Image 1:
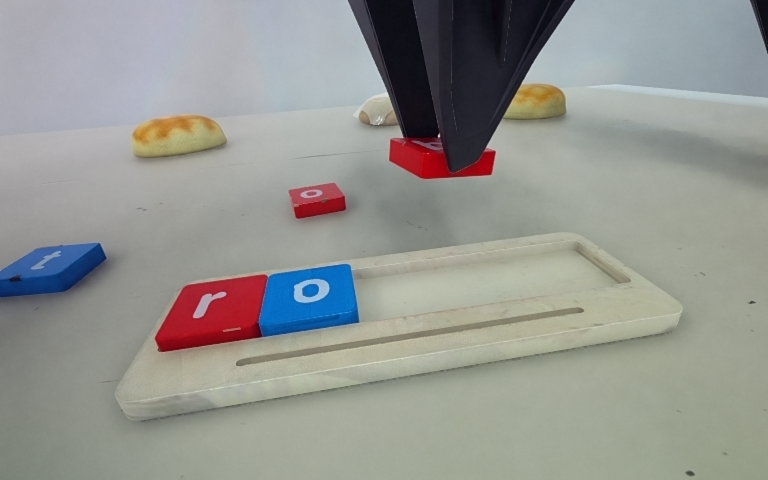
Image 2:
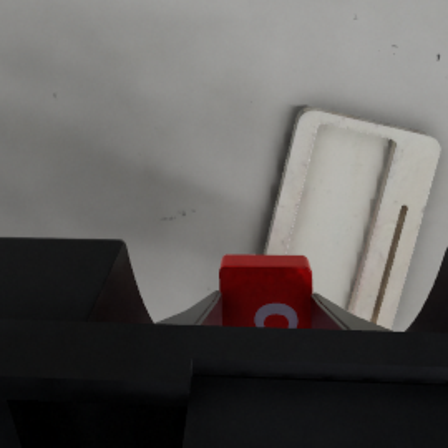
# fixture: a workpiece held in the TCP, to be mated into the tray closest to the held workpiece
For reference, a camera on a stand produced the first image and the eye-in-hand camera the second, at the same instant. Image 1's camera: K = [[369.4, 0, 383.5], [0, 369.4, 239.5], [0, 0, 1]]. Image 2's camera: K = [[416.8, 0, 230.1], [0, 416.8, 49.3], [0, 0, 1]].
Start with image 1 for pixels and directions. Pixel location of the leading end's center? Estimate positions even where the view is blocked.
(438, 167)
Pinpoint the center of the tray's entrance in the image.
(477, 275)
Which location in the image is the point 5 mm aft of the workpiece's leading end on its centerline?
(439, 155)
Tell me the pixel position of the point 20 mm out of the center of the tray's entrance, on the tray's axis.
(480, 228)
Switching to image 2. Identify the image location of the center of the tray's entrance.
(329, 243)
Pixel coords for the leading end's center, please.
(265, 299)
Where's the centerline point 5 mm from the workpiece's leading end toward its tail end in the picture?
(266, 307)
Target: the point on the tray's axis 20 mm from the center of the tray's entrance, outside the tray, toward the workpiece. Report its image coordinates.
(338, 271)
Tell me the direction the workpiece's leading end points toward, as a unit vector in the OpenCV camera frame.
[0.06, 0.04, 1.00]
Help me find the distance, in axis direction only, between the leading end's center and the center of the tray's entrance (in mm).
35.8 mm
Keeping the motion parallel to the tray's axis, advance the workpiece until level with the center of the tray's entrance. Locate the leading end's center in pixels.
(263, 244)
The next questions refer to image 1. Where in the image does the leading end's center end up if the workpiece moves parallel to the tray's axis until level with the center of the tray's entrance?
(438, 245)
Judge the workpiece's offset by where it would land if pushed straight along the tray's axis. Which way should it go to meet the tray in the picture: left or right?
Right
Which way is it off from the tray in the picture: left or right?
Left
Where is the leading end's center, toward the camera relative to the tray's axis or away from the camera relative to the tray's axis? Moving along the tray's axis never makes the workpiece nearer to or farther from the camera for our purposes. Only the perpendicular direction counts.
away
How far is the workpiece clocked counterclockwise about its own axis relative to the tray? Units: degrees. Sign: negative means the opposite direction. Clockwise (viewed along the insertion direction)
14
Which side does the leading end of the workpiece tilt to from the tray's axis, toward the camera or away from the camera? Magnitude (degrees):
toward, 4°
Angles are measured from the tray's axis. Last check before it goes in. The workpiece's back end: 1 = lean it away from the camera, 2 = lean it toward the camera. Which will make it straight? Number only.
2
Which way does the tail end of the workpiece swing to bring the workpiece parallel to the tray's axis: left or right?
left
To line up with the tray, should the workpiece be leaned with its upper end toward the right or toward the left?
Its upper end should be leaned toward the left.
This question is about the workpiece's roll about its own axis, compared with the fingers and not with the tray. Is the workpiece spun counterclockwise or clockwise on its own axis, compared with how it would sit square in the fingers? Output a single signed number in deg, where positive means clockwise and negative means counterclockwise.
-1
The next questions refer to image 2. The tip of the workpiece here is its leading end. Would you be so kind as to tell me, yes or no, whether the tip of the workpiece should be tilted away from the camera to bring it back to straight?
No
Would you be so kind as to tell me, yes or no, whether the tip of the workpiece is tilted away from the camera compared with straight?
Yes
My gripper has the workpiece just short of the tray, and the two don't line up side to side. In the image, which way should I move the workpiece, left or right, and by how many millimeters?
Right, 28.4 mm
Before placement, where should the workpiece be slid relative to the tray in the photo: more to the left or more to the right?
It should be slid more to the right.
